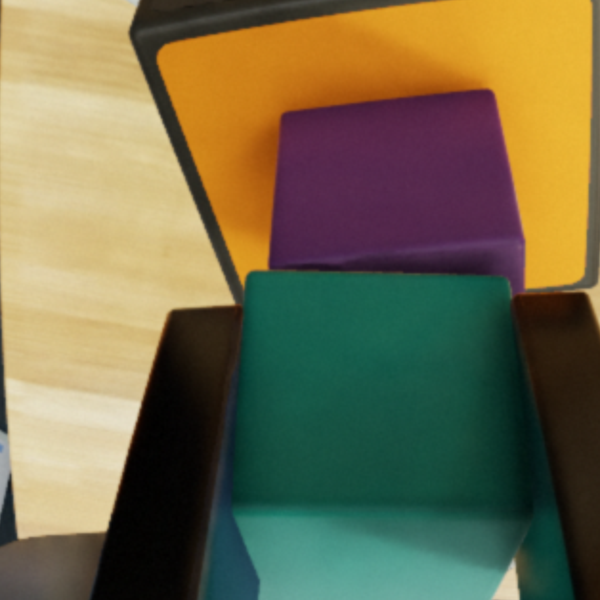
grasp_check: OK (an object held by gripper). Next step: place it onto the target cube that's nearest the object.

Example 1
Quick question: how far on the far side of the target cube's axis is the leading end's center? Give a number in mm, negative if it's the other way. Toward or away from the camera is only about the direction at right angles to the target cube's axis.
0.2
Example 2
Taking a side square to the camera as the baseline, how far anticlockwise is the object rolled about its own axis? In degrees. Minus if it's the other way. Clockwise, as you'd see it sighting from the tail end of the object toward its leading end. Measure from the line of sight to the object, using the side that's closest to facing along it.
-3
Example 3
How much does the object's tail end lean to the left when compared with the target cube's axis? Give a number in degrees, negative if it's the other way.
1
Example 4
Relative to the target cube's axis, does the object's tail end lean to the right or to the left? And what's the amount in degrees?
left, 1°
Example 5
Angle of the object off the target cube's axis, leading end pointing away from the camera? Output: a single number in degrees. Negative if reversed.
-1
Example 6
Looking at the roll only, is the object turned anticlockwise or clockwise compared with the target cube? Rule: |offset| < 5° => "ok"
clockwise
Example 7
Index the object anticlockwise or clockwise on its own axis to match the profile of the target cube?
anticlockwise
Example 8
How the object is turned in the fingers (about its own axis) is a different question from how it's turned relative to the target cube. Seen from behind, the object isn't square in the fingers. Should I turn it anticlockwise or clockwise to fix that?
anticlockwise
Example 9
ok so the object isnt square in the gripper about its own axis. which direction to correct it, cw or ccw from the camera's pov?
ccw
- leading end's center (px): [372, 346]
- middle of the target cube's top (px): [407, 334]
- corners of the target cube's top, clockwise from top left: [263, 266], [527, 239], [525, 391], [310, 409]
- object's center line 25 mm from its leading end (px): [373, 570]
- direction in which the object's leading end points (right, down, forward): [0.03, -0.79, 0.61]
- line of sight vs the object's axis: 54°
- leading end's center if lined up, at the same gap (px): [408, 344]
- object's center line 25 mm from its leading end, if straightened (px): [376, 568]
